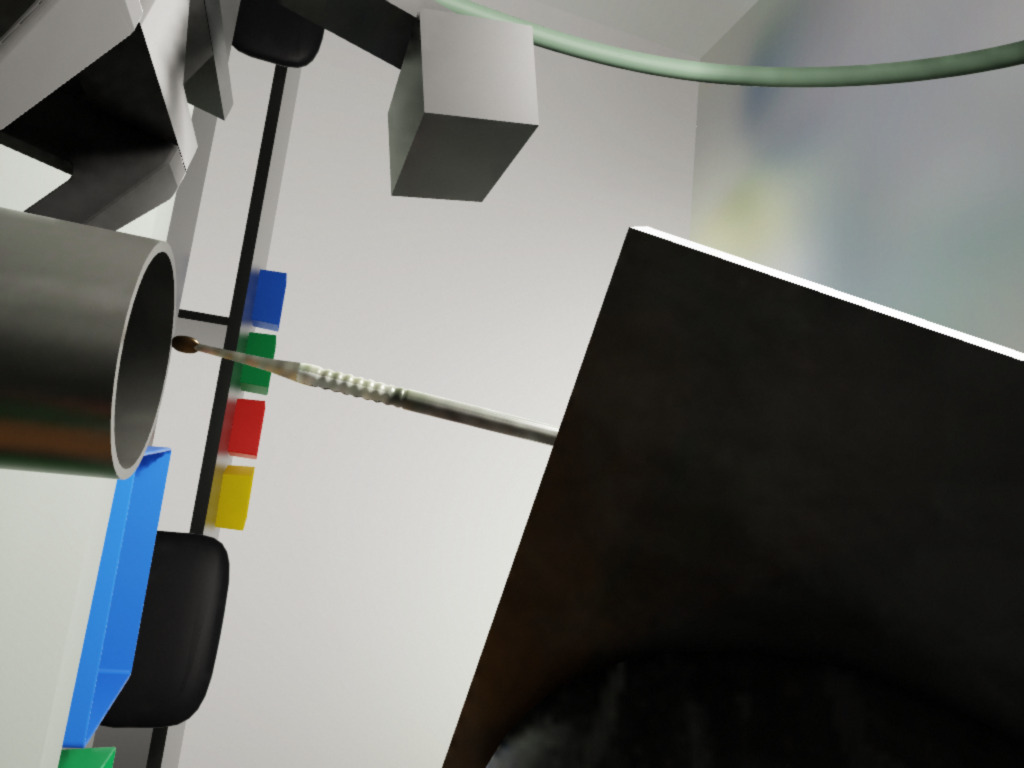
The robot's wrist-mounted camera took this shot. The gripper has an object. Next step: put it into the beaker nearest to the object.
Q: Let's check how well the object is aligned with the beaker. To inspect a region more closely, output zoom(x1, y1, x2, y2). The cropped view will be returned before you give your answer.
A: zoom(0, 100, 450, 550)
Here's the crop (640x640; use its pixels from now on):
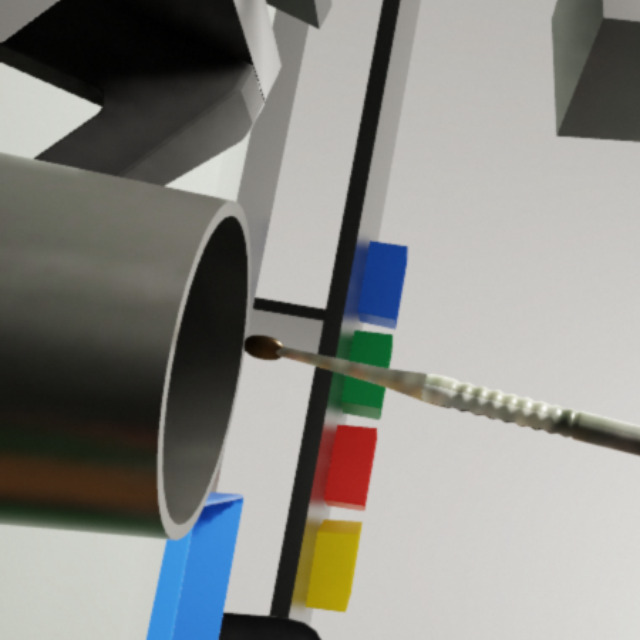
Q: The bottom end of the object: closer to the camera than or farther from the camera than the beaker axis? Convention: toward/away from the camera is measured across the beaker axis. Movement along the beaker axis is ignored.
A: Closer
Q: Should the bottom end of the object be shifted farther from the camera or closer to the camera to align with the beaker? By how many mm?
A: Farther, 2 mm
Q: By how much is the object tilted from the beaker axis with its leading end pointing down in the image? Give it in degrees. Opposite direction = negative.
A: -6
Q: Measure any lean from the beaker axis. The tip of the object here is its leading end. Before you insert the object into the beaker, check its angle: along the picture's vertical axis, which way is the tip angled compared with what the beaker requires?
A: Up
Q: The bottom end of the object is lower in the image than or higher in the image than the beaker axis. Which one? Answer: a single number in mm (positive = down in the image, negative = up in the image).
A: -4
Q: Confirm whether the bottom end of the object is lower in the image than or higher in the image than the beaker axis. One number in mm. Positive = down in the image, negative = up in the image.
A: -4
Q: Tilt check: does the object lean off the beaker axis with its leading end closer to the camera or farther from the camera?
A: Farther
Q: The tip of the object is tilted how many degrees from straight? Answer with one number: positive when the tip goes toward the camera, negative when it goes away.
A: -10°
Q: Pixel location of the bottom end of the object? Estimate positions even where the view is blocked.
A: (244, 343)
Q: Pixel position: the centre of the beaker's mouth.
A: (210, 370)
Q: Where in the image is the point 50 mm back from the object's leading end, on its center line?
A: (606, 433)
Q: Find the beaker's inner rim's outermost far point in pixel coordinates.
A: (238, 372)
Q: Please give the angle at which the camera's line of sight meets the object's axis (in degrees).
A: 70°
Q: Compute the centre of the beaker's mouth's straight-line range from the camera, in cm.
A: 14.7 cm
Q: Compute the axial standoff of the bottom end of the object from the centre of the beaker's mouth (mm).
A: 4 mm
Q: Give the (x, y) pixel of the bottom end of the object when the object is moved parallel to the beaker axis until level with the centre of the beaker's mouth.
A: (212, 338)
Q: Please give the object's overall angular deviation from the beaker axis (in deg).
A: 12°
